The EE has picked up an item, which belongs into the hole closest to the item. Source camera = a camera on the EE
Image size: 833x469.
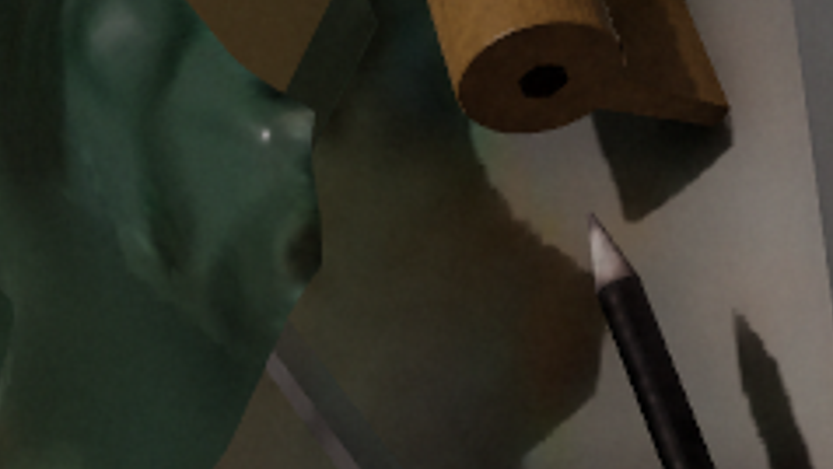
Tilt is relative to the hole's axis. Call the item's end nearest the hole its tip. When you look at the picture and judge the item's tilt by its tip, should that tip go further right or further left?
The tip should go further right.

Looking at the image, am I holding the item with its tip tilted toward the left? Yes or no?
Yes

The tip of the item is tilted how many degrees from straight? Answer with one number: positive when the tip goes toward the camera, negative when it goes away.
+7°

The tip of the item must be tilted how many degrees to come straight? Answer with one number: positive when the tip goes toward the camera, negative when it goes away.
-7°

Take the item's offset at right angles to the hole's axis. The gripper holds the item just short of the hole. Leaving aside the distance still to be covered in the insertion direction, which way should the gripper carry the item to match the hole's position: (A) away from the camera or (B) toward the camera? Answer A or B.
A
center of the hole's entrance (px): (543, 81)
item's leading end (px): (589, 213)
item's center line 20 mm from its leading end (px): (636, 334)
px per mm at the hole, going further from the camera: 4.0
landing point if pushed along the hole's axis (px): (542, 75)
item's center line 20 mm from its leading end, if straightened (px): (629, 330)
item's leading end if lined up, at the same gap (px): (589, 218)
